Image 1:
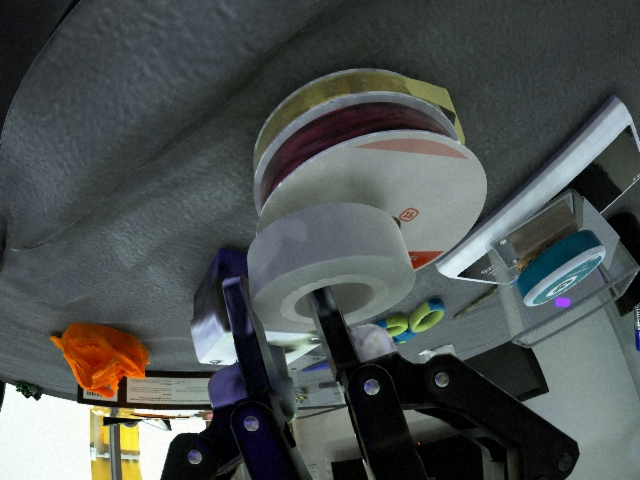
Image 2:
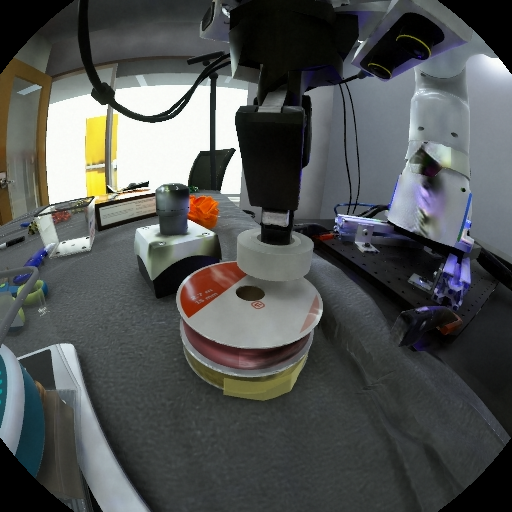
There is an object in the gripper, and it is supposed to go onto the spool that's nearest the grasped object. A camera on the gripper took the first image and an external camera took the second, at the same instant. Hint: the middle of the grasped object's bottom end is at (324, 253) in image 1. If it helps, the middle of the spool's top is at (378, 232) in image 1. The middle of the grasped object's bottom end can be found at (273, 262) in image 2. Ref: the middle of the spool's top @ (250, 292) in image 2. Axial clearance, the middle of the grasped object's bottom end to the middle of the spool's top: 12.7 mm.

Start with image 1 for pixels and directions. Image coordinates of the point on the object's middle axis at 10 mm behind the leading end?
(330, 277)
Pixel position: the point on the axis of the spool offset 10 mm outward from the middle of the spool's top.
(385, 252)
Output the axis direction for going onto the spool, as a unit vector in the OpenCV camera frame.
[-0.17, -0.80, 0.57]
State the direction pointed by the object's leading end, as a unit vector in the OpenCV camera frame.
[-0.17, -0.82, 0.55]
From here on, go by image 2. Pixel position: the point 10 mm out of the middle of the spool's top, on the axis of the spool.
(251, 279)
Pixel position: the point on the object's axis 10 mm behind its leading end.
(274, 250)
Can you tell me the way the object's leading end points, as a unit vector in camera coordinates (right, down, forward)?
[-0.05, 0.91, 0.41]
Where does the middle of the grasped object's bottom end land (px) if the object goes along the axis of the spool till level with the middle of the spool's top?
(271, 277)
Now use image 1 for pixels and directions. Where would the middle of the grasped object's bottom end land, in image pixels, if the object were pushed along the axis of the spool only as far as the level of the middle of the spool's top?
(318, 225)
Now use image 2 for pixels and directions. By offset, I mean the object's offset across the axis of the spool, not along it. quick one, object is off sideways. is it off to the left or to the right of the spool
to the right
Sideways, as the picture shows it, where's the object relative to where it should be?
Too far right
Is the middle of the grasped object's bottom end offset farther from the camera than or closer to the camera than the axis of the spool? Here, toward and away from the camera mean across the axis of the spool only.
Farther
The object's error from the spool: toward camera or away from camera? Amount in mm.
Away from camera, 22.7 mm.
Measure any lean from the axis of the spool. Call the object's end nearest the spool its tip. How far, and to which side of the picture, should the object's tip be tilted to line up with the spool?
2° to the left
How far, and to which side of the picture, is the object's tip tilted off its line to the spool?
2° to the right
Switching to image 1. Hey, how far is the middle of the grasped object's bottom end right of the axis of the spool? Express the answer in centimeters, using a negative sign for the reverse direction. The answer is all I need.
-2.18
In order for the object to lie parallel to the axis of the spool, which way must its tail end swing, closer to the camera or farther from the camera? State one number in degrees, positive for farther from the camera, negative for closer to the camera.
-2
